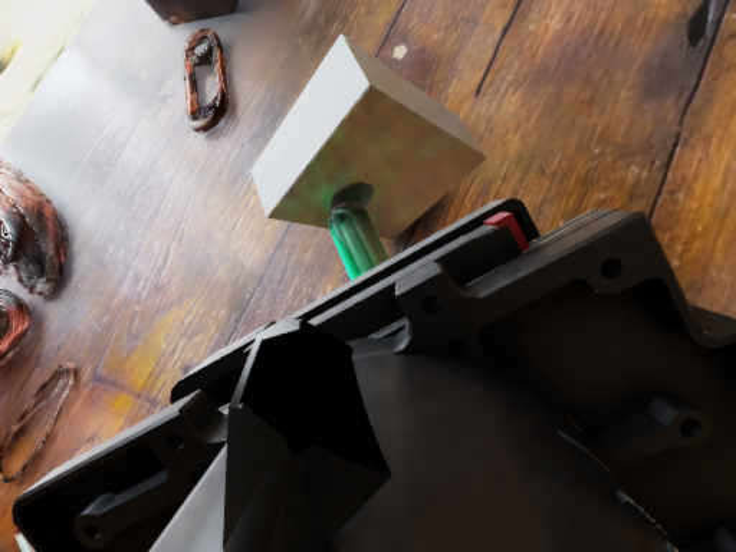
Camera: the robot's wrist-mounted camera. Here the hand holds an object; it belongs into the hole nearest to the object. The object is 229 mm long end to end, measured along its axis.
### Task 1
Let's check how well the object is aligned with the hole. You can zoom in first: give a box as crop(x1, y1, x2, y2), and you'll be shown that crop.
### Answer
crop(270, 140, 420, 290)
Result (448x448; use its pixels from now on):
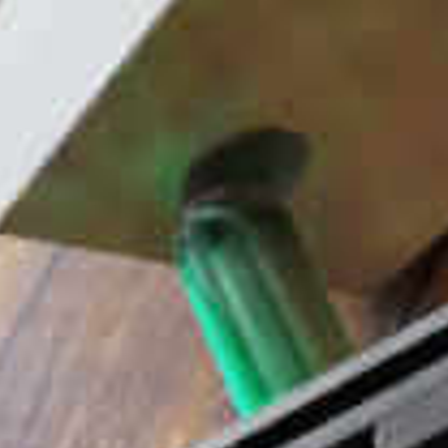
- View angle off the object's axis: 58°
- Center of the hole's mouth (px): (245, 175)
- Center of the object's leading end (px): (216, 204)
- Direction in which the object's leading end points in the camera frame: [-0.38, -0.85, 0.36]
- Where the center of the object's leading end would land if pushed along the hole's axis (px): (207, 184)
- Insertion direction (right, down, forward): [-0.37, -0.85, 0.39]
